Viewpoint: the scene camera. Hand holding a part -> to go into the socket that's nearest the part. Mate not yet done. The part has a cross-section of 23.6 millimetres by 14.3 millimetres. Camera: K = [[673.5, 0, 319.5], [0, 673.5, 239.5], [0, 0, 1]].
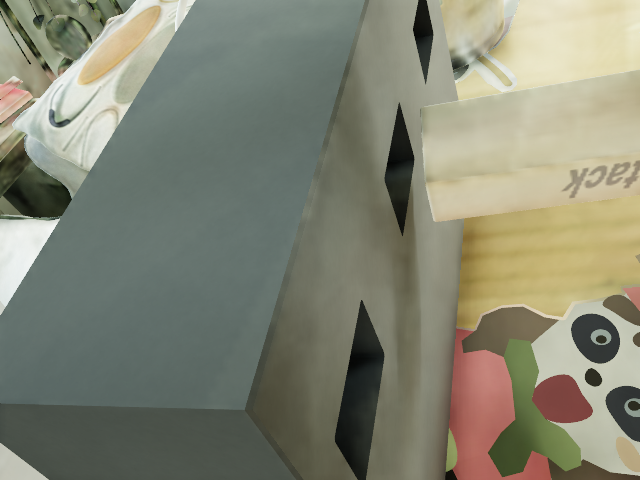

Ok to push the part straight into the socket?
Not yet. Swing the part's back end 3 deg toward the bottom of the picture and 7 deg toward the viewer, pivoting on its leading end. Turn it 7 deg clockwise, as seen from its back end. Then push it straight in.
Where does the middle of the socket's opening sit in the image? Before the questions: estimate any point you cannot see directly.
(400, 167)
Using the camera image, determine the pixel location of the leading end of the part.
(426, 164)
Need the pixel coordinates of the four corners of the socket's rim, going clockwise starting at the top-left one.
(399, 100), (414, 158), (402, 237), (384, 179)
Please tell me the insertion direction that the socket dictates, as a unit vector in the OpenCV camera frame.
[-0.94, 0.06, 0.35]
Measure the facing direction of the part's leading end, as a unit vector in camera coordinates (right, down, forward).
[-0.96, 0.13, 0.24]
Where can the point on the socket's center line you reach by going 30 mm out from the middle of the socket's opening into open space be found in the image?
(535, 153)
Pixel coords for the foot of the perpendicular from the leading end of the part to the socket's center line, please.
(426, 165)
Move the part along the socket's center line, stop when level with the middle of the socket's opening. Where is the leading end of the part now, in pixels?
(400, 166)
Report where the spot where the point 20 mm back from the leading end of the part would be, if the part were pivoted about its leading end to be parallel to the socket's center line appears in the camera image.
(516, 154)
